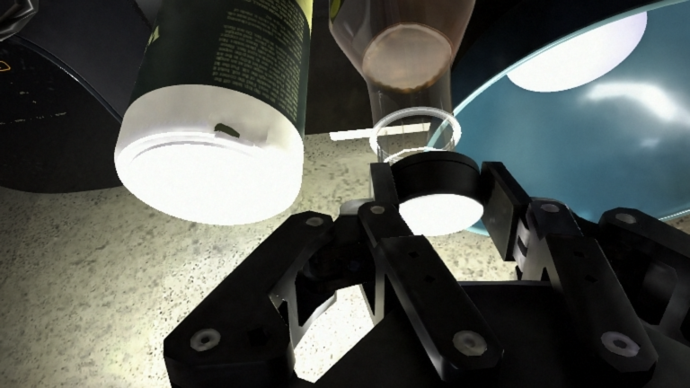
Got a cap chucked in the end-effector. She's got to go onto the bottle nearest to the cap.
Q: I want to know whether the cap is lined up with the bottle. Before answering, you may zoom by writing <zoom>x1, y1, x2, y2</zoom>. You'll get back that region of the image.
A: <zoom>350, 100, 520, 270</zoom>
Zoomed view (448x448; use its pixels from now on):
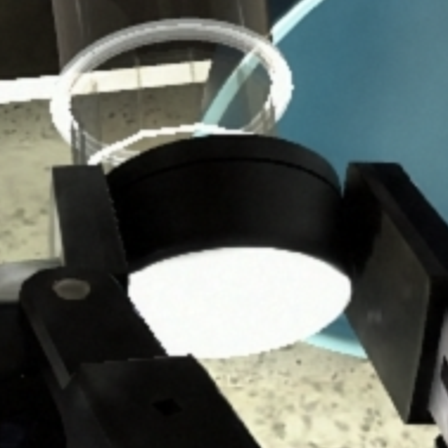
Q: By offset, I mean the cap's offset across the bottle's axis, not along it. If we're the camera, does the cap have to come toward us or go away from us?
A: away from us
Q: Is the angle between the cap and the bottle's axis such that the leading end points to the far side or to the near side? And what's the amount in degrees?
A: 1.0 degrees to the far side
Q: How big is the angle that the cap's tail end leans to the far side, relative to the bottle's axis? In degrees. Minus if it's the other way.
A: -1.0
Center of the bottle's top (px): [177, 185]
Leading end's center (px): [210, 204]
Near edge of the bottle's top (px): [169, 125]
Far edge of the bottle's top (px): [184, 236]
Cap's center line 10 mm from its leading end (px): [217, 260]
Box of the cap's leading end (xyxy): [84, 129, 339, 265]
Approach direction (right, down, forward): [0.00, -0.87, 0.50]
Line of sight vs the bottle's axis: 57.7 degrees
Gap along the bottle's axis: 5.3 mm
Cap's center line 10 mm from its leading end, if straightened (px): [216, 260]
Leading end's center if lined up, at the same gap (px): [180, 213]
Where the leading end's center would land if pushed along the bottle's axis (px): [206, 175]
